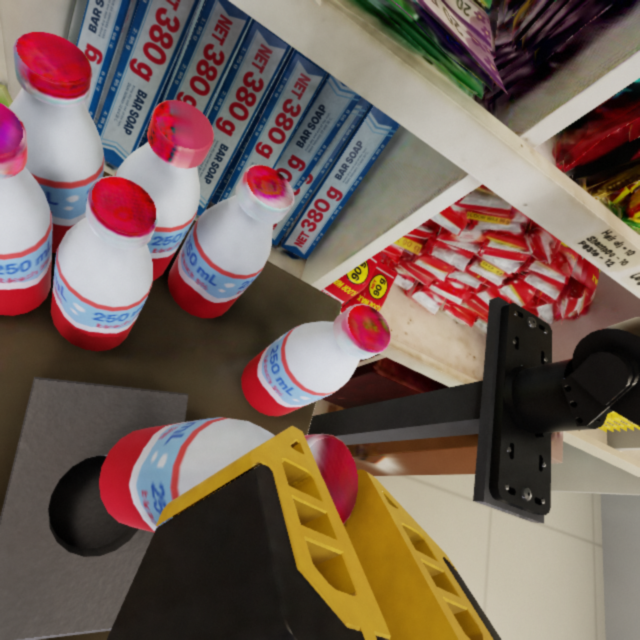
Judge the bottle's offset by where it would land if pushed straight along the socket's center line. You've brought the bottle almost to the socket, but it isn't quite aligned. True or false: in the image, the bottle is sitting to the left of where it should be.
False
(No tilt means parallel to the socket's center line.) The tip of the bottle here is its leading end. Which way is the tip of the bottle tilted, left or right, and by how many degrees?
Left, 13 degrees
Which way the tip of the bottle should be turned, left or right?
It should be turned to the right.
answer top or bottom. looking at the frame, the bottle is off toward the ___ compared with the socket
top
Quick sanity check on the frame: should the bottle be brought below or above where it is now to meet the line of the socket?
Below
